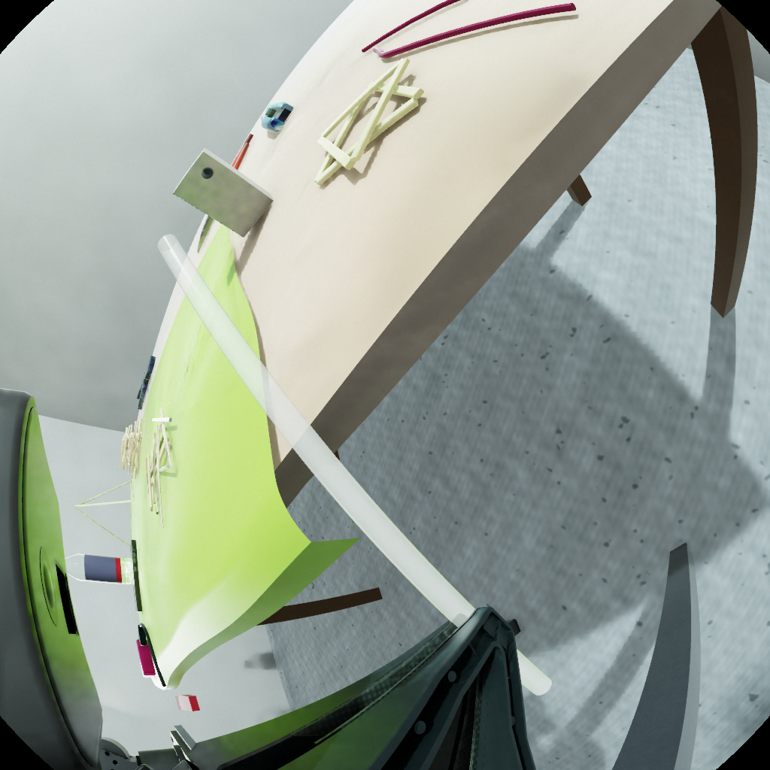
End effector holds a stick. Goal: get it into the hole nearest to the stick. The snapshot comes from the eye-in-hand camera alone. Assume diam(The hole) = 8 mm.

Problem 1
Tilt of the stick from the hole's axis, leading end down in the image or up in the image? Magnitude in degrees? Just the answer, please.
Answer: up, 26°
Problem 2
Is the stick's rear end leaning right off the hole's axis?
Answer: yes
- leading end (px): (166, 242)
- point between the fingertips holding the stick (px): (478, 626)
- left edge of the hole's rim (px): (201, 174)
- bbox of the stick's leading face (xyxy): [157, 234, 176, 251]
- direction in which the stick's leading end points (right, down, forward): [-0.65, -0.76, 0.10]
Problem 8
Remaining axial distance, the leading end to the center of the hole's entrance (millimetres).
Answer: Hard to tell when looking along the axis: probably 118 to 144 mm. A look from the side would settle it.
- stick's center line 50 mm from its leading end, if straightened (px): (142, 321)
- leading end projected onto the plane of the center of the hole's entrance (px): (194, 176)
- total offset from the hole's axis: 9.0 mm
